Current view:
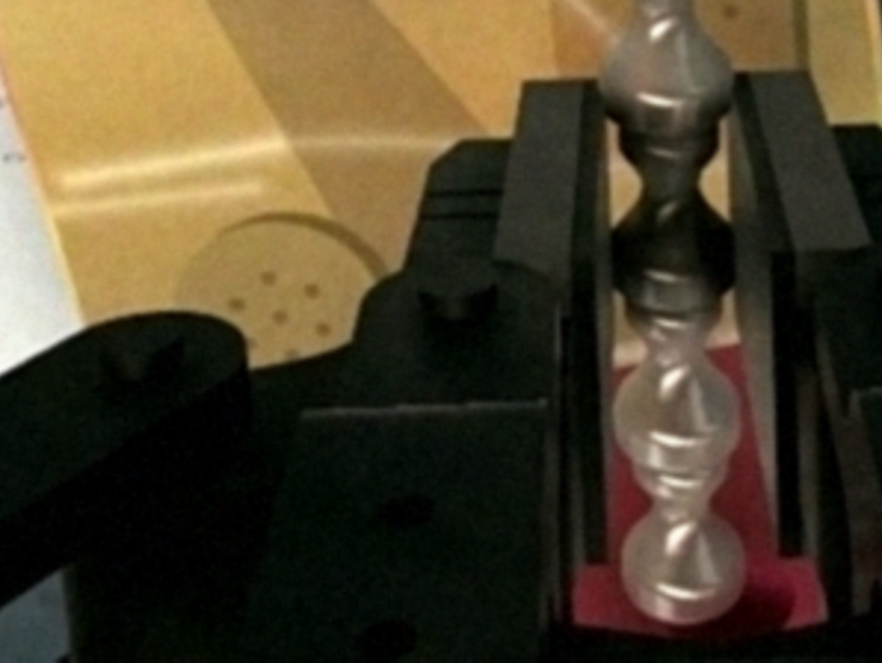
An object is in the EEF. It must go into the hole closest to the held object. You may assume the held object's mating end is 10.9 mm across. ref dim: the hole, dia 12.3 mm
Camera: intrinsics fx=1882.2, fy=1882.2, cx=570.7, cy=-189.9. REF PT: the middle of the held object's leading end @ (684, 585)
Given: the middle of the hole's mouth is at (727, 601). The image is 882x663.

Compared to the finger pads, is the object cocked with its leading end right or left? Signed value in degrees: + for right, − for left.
0
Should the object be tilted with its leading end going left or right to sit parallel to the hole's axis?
Right
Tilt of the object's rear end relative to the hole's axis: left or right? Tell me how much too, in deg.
Right, 8 degrees
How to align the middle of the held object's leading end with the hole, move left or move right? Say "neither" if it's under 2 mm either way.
Right
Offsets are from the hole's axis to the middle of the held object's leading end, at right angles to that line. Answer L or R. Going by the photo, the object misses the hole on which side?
L
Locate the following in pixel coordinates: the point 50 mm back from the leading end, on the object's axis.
(667, 86)
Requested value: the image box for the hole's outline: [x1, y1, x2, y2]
[659, 551, 795, 654]
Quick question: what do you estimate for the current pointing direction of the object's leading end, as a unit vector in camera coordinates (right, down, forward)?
[0.05, 0.94, 0.33]
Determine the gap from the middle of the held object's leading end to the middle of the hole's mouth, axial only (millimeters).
2.3 mm
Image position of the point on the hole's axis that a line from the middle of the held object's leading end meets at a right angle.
(723, 581)
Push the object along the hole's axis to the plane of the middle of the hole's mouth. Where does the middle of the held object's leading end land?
(688, 605)
